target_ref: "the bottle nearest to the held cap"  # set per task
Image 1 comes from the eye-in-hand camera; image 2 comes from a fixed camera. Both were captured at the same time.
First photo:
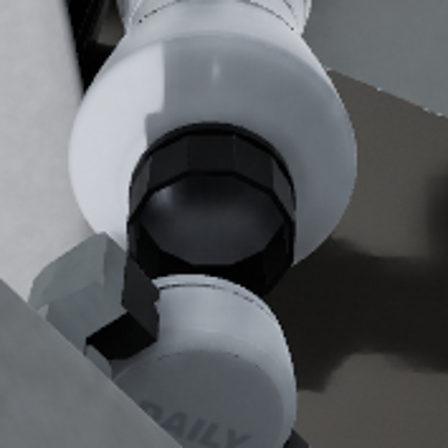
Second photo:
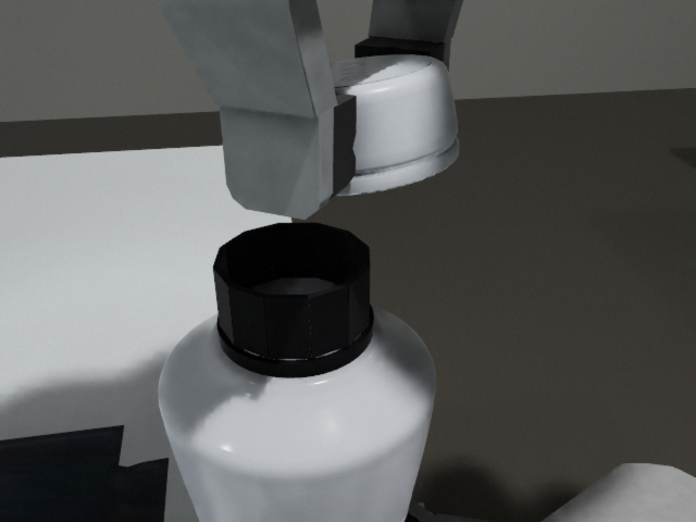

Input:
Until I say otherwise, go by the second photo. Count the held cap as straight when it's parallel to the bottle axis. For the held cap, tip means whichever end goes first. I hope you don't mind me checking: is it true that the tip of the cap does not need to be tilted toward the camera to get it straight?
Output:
Yes

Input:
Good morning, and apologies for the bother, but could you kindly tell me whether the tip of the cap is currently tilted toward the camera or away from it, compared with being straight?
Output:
Toward

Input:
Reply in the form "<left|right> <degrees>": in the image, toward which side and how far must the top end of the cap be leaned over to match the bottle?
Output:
right 7

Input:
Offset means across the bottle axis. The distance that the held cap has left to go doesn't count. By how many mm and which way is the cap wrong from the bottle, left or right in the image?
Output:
15.0 mm right

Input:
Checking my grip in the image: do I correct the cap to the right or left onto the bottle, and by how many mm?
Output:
Left, 15.0 mm

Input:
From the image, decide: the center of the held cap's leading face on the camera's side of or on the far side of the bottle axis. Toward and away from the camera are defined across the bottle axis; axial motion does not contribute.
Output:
Far side
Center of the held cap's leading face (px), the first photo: (181, 362)
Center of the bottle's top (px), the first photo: (210, 243)
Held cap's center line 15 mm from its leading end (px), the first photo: (191, 411)
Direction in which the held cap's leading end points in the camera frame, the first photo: [-0.06, -0.59, 0.80]
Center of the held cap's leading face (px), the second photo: (361, 163)
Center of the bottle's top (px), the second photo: (293, 256)
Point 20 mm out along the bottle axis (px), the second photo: (288, 170)
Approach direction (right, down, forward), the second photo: [0.01, 0.87, 0.49]
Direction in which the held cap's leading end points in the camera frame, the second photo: [0.14, 0.90, 0.40]
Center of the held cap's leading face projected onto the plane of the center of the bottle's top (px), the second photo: (361, 250)
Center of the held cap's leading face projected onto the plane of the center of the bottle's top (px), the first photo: (185, 299)
